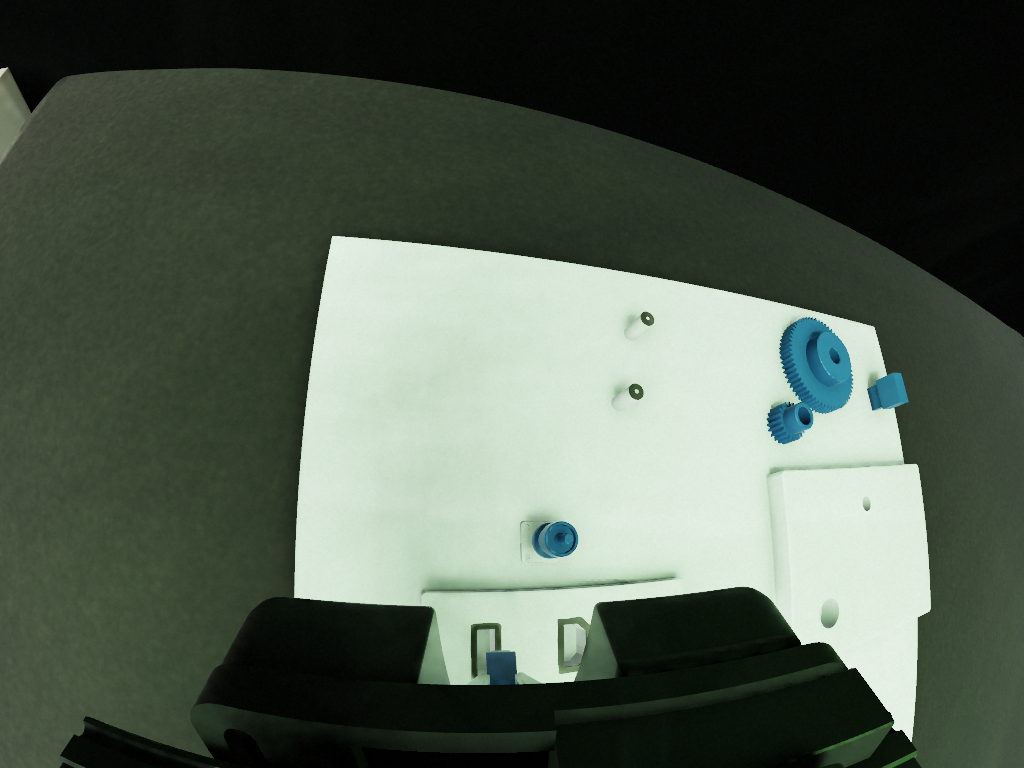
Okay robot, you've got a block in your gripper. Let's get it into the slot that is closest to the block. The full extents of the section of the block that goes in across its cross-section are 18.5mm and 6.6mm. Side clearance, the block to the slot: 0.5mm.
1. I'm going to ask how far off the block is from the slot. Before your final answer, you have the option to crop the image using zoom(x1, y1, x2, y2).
zoom(420, 600, 550, 730)
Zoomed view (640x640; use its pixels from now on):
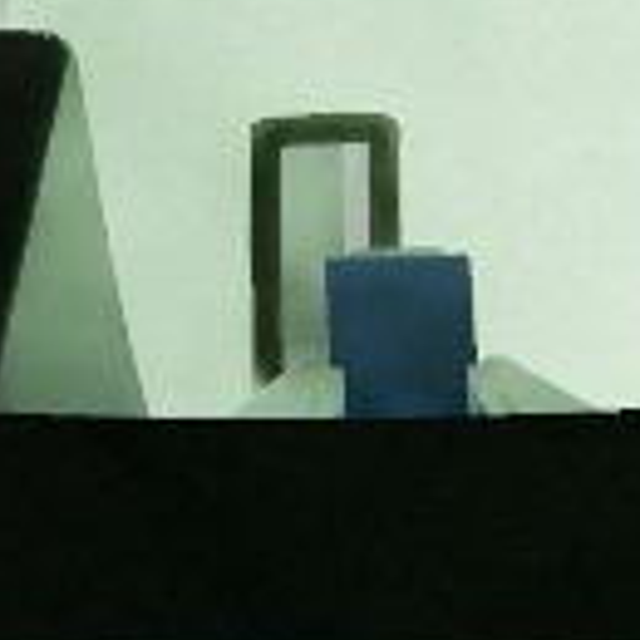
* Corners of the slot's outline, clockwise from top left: [279, 145], [372, 142], [375, 371], [282, 376]
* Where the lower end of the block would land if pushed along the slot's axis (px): [327, 306]
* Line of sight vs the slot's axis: 16.0°
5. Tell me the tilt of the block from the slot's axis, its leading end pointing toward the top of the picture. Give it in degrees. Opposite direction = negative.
0.4
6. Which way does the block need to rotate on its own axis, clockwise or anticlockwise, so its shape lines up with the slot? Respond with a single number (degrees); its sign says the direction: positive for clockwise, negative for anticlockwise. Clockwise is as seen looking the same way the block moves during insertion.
1.0
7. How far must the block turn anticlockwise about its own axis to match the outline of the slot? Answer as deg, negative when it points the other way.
-1.0
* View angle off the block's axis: 13.7°
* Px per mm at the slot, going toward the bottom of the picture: 11.8
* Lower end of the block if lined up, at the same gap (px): [398, 320]
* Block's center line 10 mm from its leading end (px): [401, 404]
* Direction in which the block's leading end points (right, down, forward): [-0.04, 0.33, 0.94]
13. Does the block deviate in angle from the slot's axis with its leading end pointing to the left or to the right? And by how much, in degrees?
Right, 12.4°
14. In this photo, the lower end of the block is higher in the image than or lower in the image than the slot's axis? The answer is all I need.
Lower
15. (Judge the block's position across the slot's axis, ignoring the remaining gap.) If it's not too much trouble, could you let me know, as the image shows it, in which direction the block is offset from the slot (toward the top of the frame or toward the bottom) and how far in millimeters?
Toward the bottom of the frame, 3.9 mm
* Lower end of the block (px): [398, 371]
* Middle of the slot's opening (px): [327, 260]
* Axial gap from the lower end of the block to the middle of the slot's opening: 24.1 mm
